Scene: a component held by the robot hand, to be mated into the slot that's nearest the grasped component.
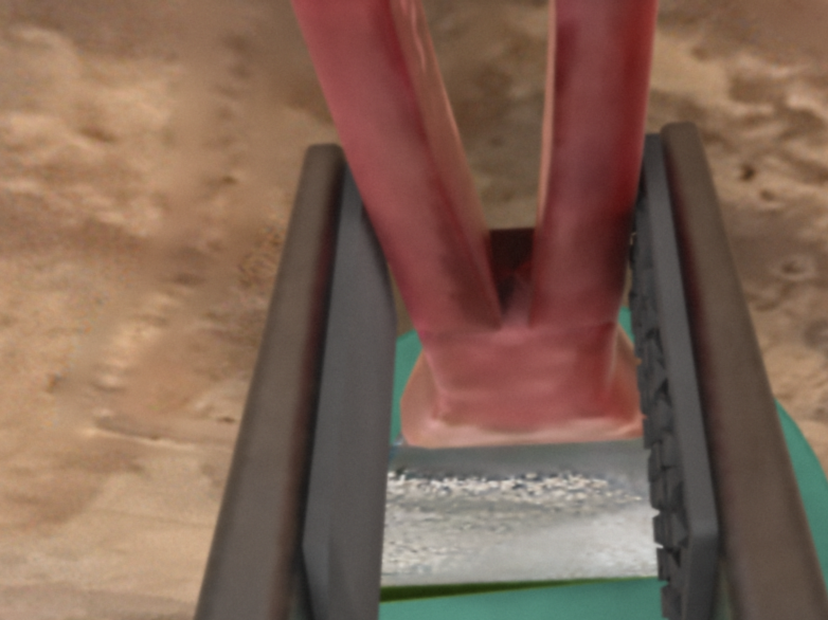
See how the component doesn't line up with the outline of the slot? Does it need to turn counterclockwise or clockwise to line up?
counterclockwise

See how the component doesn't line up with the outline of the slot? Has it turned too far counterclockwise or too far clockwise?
clockwise

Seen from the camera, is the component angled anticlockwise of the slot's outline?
No

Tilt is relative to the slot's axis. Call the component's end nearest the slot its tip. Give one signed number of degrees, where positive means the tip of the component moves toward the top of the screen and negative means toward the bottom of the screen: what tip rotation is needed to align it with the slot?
7

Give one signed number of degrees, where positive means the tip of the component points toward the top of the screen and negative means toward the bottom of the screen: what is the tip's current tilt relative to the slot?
-7

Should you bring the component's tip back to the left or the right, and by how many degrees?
The left, 2°

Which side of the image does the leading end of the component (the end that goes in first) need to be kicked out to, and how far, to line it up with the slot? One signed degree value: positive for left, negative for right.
2°

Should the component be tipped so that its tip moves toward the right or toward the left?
Its tip should move toward the left.
